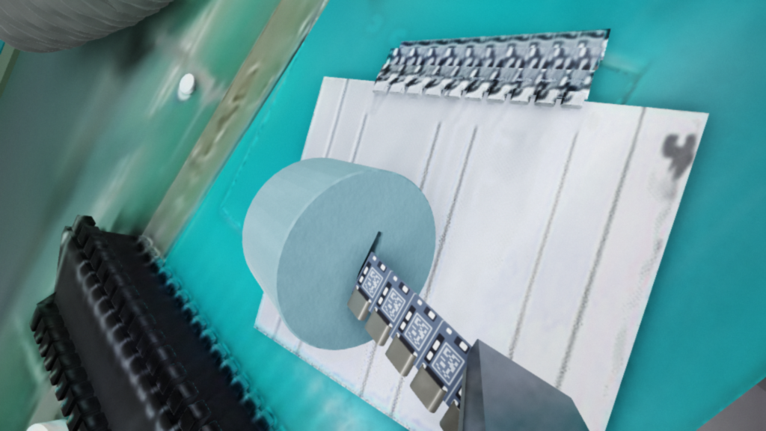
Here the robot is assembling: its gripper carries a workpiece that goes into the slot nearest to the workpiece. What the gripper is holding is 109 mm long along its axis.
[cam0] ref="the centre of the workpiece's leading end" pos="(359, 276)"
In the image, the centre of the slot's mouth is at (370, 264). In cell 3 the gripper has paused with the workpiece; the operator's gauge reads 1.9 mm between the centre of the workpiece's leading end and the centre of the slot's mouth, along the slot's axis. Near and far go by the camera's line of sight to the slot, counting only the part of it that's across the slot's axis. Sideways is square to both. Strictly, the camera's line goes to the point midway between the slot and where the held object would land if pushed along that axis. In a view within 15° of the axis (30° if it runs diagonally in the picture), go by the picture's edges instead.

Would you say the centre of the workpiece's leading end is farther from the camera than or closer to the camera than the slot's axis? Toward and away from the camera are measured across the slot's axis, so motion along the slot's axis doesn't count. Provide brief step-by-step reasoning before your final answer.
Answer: Leading end at (359, 276), slot at (370, 264)
Gap along the axis ≈ 1.9 mm
Pushed straight in, it lands at (356, 274)
Its miss has a component of 5.3 px closer to the camera
Scale that way ≈ 2.19 px/mm
Offset = 5.3 / 2.19 = 2.4 mm
Final answer: closer
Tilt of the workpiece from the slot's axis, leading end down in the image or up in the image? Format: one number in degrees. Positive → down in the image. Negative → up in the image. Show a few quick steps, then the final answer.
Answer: Leading end at (359, 276)
30 mm back along its center line: (419, 342)
If it were straight, that would be at (421, 323)
The difference has a component of 16.6 px down in the image
At about 3.94 px/mm, that's 16.6 / 3.94 = 4.2 mm
Its rear end leans asin(4.2 / 30) = 8° that way, so its leading end points up in the image
Final answer: -8
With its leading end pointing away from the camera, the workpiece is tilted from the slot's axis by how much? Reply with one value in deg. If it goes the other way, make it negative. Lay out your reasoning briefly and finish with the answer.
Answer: If it were straight, the workpiece would be seen about 42° from end-on
It's seen about 52° from end-on
Its rear end leans 52 - 42 = 10° farther from the camera, so its leading end points closer to the camera
Final answer: -10
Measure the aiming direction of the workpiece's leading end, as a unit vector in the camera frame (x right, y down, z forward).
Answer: [-0.59, -0.44, 0.68]
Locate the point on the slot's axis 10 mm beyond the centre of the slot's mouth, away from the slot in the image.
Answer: (387, 275)
